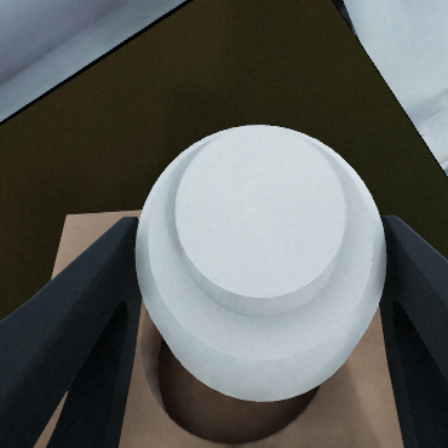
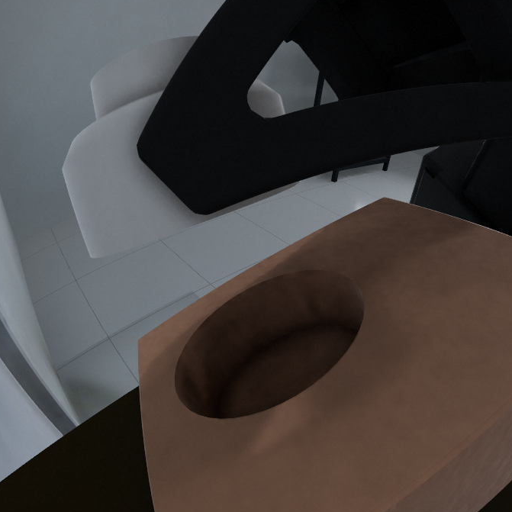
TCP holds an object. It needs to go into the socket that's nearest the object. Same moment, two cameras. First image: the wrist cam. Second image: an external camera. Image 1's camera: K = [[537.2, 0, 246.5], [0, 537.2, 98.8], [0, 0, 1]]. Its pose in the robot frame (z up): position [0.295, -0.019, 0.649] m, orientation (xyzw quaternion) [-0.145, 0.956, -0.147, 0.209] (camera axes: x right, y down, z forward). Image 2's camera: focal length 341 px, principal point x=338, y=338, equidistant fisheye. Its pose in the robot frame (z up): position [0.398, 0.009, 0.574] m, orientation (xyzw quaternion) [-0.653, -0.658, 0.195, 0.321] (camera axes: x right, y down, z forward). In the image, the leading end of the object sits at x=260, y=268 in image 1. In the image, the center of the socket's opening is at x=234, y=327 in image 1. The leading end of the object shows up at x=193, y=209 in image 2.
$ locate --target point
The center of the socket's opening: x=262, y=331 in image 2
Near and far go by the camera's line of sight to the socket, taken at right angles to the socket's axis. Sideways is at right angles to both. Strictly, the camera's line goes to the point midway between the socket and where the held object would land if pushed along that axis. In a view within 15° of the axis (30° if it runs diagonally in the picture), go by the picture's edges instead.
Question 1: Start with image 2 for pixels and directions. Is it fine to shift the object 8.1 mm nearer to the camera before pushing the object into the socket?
No. Swing the object's back end 10° to the left and 3° nearer to the camera, pivoting on its leading end. Then make that move, and guide it straight in.
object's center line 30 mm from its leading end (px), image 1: x=258, y=212
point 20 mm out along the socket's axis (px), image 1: x=226, y=292
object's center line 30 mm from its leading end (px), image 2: x=158, y=77
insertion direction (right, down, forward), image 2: [0.29, 0.71, 0.65]
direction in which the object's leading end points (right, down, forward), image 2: [0.17, 0.81, 0.56]
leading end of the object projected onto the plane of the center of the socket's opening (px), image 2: x=252, y=316
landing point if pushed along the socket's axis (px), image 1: x=268, y=326
